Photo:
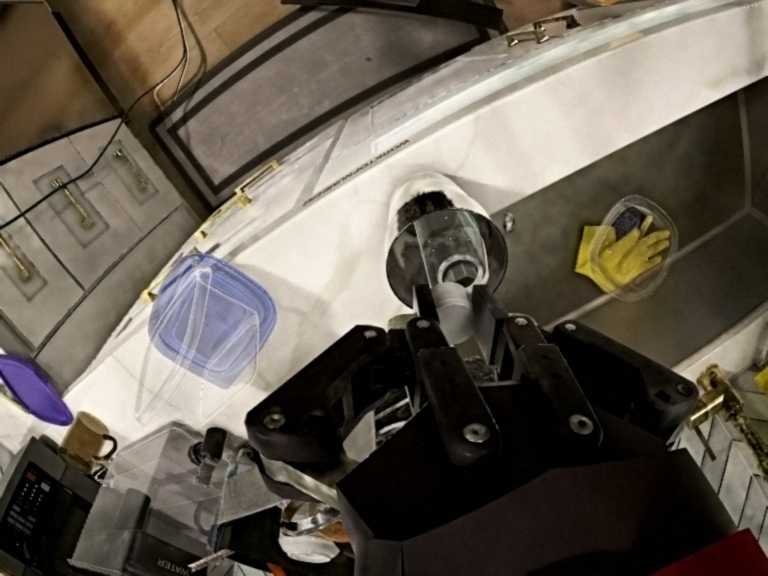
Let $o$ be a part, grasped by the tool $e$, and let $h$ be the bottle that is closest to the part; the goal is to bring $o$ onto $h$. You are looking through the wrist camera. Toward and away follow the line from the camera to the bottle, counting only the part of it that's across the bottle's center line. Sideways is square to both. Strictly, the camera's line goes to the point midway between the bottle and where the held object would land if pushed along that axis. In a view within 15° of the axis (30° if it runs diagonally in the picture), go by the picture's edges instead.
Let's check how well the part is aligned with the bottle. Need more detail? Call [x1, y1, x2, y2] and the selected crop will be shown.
[370, 240, 510, 380]
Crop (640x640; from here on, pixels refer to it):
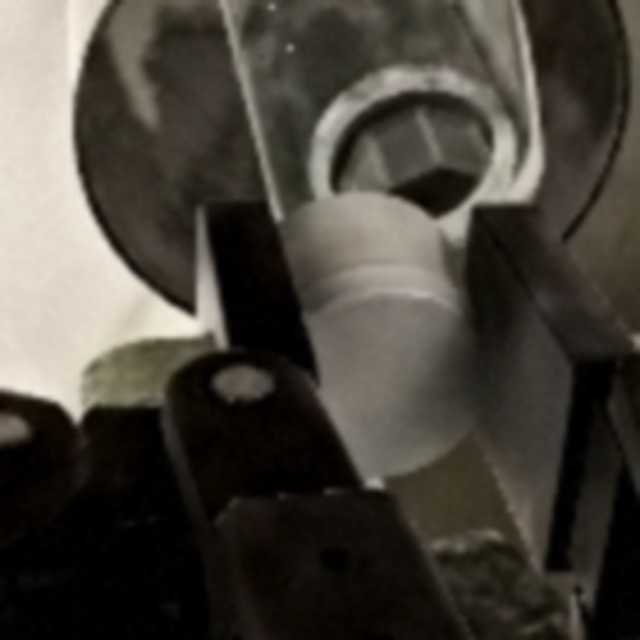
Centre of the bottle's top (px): x=438, y=226
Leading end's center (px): x=349, y=283
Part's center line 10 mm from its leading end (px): x=364, y=339
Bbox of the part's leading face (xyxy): [240, 189, 455, 370]
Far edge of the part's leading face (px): x=377, y=363
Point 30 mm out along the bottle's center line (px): x=504, y=402
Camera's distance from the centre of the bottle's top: 18.3 cm
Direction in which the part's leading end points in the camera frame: [-0.01, -0.53, 0.85]
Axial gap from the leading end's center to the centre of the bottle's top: 5.8 mm
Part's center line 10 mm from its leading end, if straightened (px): x=365, y=340
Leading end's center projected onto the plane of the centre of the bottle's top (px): x=340, y=252

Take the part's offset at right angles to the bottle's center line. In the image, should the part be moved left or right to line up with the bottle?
Right
